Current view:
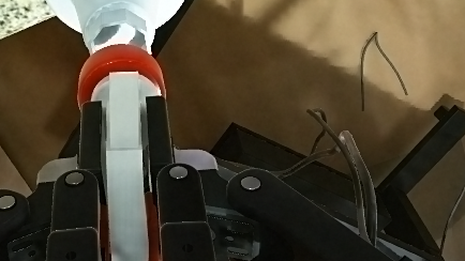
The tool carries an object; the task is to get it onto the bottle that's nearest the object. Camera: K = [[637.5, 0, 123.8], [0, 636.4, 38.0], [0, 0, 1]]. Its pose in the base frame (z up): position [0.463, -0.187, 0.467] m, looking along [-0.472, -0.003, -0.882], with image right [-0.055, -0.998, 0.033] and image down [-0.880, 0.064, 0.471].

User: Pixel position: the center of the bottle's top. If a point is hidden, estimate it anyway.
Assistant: (119, 48)

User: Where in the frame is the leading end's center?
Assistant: (121, 83)

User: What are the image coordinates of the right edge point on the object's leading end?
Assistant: (163, 80)

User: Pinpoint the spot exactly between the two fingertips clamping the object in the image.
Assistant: (124, 123)

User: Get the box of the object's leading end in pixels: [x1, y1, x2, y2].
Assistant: [79, 44, 162, 120]

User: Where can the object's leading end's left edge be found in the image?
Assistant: (79, 85)

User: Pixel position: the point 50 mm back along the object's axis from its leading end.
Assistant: (124, 147)

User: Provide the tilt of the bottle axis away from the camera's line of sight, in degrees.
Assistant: 29°

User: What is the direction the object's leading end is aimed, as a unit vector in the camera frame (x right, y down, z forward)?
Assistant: [-0.03, -0.35, 0.94]

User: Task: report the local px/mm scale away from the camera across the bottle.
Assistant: 2.1

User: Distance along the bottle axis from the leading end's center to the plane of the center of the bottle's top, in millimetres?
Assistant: 23.7 mm

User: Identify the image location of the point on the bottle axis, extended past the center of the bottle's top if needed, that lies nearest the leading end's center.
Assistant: (121, 78)

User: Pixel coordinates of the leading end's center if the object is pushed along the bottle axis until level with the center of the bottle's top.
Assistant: (119, 53)

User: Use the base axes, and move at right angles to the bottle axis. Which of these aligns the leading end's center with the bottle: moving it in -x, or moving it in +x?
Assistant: +x

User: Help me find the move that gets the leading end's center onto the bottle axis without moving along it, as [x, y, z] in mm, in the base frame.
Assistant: [2.2, -0.2, 0.0]

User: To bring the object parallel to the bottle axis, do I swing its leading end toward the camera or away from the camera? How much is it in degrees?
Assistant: toward, 8°

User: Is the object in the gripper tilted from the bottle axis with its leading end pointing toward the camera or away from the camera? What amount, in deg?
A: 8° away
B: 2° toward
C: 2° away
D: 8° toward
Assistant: A

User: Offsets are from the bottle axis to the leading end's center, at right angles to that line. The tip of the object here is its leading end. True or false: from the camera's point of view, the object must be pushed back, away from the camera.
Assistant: False

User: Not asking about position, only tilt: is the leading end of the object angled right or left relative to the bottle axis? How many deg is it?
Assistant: 0°

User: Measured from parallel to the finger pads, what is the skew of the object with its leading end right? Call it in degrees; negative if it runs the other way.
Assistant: -1

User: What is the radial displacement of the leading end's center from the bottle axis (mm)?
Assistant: 2.2 mm
